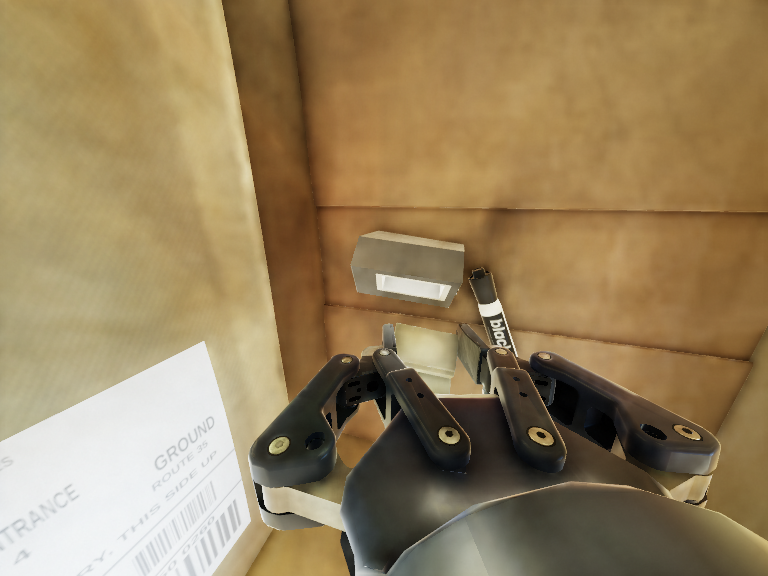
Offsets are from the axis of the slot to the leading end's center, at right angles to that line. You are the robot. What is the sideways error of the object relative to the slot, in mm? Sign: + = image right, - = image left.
+15 mm
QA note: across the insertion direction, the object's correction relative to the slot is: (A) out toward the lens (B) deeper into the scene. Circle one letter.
A
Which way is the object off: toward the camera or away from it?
Away from the camera, 10 mm.
